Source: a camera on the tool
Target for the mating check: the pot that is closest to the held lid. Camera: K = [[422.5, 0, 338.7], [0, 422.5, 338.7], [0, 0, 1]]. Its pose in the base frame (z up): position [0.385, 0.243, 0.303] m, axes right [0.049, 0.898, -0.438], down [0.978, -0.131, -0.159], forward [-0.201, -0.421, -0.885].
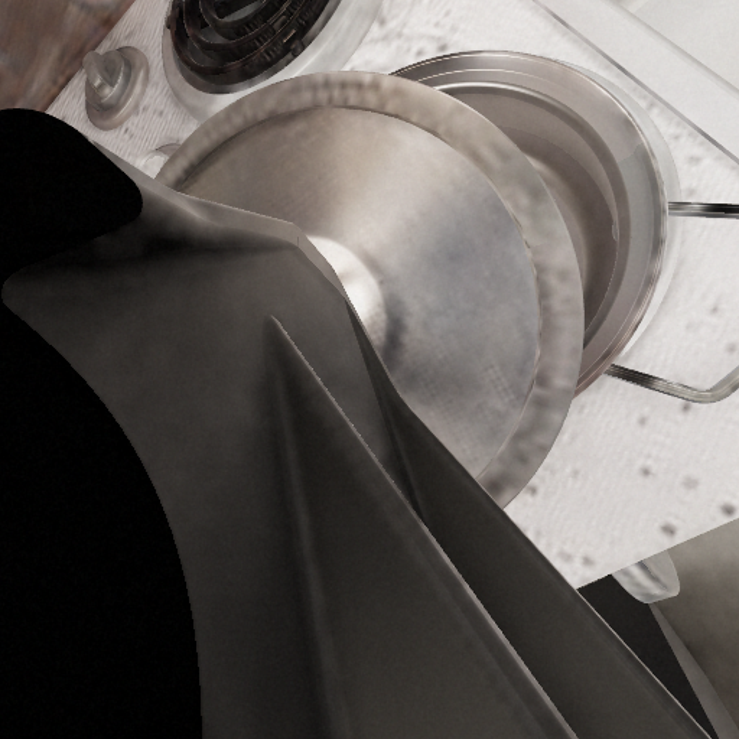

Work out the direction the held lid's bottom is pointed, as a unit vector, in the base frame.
[-0.22, -0.12, -0.97]

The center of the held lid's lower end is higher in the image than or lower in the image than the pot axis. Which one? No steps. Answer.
lower

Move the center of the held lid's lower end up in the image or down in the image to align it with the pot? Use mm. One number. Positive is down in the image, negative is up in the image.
-26.8

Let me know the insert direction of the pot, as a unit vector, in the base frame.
[0.00, 0.00, -1.00]

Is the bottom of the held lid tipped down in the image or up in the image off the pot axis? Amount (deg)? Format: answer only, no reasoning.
up, 13 degrees

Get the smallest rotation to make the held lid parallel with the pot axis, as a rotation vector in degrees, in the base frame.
[7, -13, 0]

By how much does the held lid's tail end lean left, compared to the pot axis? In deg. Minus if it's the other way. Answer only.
-8

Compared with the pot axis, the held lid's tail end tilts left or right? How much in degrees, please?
right, 8 degrees

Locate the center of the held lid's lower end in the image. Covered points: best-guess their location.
[307, 327]

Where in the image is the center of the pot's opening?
[417, 238]

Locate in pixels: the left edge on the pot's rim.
[258, 268]

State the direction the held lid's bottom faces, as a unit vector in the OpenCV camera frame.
[0.31, -0.05, 0.95]

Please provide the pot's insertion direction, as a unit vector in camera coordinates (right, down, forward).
[0.44, 0.16, 0.88]

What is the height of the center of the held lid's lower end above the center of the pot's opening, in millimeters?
29.0 mm

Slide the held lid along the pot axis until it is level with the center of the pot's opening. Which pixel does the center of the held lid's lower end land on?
[365, 348]

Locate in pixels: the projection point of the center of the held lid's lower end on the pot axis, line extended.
[375, 182]
